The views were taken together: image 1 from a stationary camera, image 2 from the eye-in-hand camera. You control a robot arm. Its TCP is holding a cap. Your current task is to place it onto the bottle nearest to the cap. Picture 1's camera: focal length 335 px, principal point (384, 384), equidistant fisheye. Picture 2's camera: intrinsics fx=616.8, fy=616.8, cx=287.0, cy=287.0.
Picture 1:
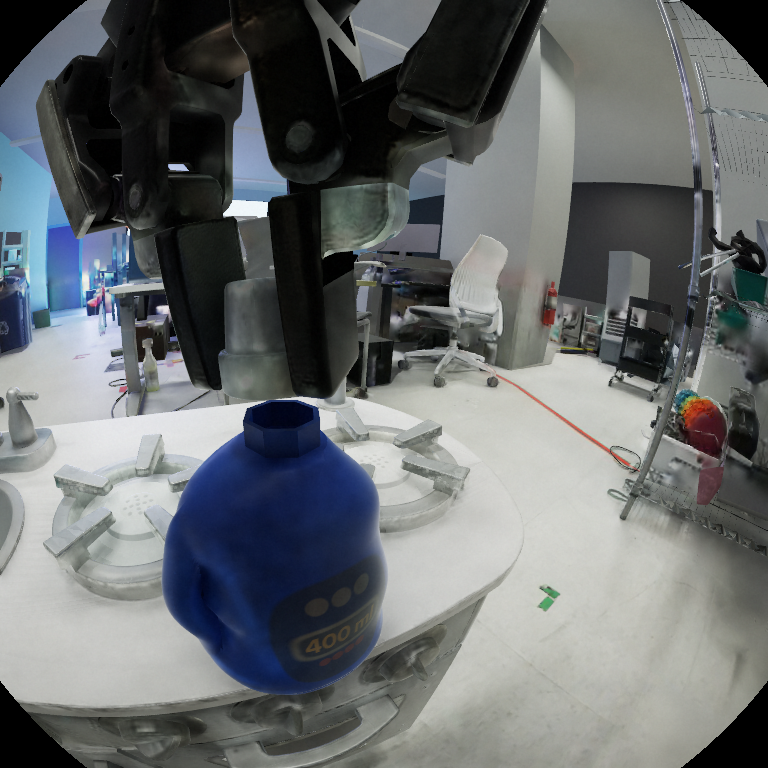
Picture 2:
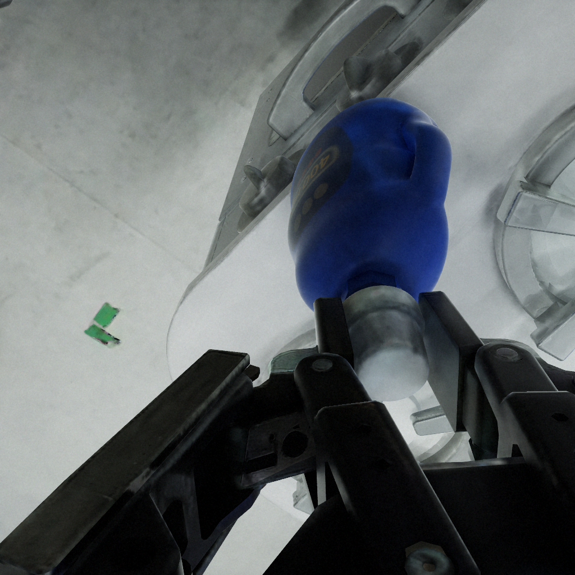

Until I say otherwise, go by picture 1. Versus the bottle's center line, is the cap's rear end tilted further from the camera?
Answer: Yes
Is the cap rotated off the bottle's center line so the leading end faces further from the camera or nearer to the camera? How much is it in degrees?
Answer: Nearer, 3°
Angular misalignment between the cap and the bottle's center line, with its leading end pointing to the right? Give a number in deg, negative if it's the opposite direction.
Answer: 5
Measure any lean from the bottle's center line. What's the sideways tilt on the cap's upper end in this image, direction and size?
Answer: Left, 5°
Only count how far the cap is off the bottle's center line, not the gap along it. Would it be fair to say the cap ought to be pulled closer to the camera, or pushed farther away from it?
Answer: pushed
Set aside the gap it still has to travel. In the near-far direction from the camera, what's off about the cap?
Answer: It's too near the camera.
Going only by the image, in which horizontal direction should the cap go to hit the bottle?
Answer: Rightward
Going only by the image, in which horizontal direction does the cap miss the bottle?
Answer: Leftward
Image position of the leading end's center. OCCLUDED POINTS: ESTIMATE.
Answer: (275, 384)
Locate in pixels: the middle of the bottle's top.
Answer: (281, 413)
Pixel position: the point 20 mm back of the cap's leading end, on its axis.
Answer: (267, 295)
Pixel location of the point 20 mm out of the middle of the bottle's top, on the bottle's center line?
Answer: (280, 331)
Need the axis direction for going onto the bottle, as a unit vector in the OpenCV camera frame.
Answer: [-0.08, 0.95, 0.31]
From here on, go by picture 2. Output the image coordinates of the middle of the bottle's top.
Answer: (373, 309)
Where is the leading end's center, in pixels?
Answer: (377, 320)
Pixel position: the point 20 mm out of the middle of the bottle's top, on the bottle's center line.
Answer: (378, 352)
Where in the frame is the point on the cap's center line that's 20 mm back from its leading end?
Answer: (390, 366)
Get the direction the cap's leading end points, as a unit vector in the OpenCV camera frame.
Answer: [-0.05, -0.53, 0.85]
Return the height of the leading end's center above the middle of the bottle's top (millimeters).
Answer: 8.0 mm
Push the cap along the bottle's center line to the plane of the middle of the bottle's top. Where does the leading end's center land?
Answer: (375, 304)
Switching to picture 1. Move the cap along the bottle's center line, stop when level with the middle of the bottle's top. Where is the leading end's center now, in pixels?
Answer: (276, 416)
